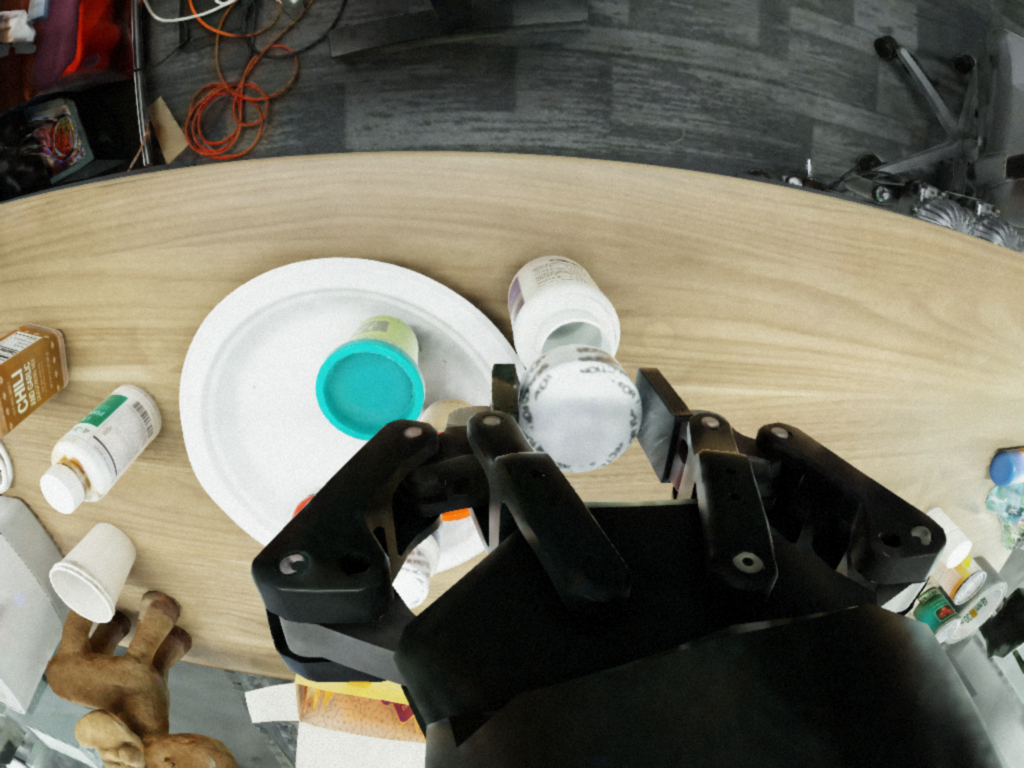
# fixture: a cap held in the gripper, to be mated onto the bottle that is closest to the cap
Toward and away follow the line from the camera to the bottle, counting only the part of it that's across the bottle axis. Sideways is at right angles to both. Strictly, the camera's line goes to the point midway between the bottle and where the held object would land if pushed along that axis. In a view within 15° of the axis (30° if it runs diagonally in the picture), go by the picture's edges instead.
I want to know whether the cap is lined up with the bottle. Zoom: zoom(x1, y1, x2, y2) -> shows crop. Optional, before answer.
zoom(460, 300, 650, 490)
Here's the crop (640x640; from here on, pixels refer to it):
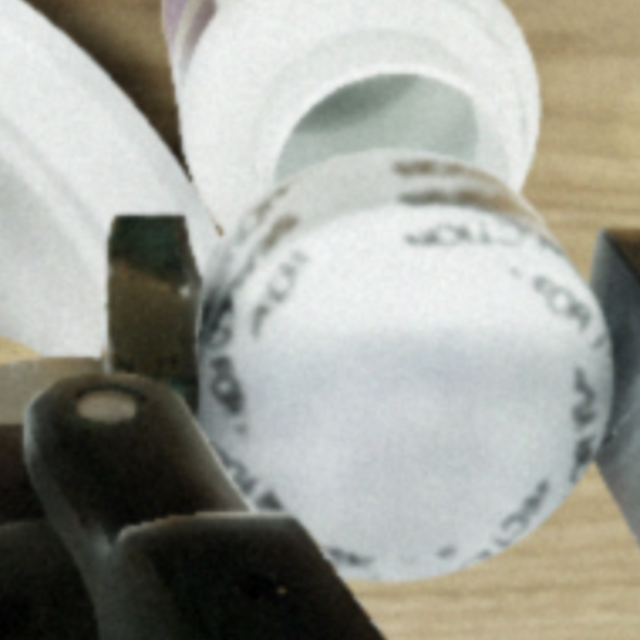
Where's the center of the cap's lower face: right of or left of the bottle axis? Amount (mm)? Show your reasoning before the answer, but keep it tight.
Leading end at [379, 323], bottle at [392, 188]
Gap along the axis ≈ 32.7 mm
Pushed straight on, it lands at [334, 193]
Its miss has a component of 55.9 px left
Scale that way ≈ 8.62 px/mm
Offset = 55.9 / 8.62 = 6.5 mm
Answer: 6.5 mm left
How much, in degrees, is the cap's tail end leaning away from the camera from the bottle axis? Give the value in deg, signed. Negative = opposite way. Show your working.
Leading end at [379, 323]
10 mm back along its center line: [396, 369]
If it were straight, that would be at [396, 372]
The difference has a component of 2.5 px closer to the camera
At about 9.14 px/mm, that's 2.5 / 9.14 = 0.3 mm
Its tail end leans asin(0.3 / 10) = 2° that way, so its leading end points farther from the camera
Answer: -2
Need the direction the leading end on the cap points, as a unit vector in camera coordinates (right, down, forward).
[-0.05, -0.41, 0.91]
